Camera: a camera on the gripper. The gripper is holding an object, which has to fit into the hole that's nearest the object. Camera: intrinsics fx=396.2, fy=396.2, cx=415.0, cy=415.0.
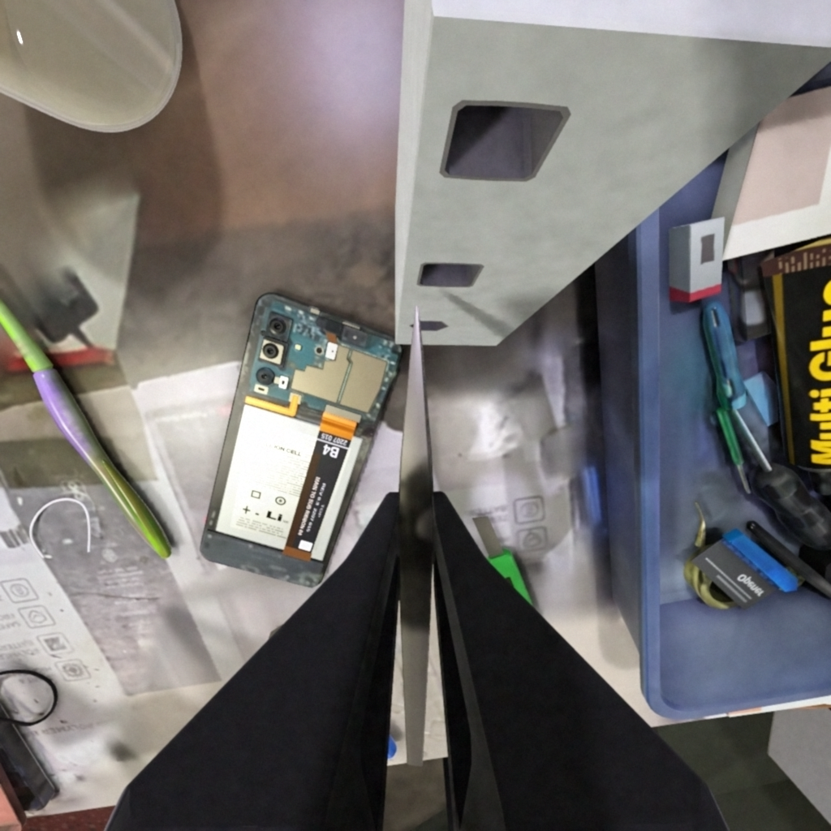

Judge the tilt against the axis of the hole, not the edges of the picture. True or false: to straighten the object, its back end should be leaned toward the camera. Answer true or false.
true
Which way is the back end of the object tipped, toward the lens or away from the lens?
Away from the lens
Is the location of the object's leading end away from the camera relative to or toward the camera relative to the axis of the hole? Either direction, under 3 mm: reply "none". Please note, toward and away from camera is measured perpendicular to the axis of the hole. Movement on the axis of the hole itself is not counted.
none
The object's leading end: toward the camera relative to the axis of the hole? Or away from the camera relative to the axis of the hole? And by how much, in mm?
1 mm away
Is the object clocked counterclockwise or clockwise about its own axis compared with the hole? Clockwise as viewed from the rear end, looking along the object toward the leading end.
Counterclockwise
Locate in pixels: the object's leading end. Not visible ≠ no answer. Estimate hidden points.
(417, 306)
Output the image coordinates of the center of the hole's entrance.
(448, 275)
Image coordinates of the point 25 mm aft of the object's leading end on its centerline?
(416, 406)
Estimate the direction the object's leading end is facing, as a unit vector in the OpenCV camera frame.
[0.00, -0.99, -0.17]
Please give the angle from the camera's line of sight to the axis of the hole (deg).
67
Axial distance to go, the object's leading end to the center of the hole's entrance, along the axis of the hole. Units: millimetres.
7 mm
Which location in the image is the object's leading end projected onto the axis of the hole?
(448, 304)
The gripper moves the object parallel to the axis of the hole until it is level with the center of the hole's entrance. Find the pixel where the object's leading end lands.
(417, 278)
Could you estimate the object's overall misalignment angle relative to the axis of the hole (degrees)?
13
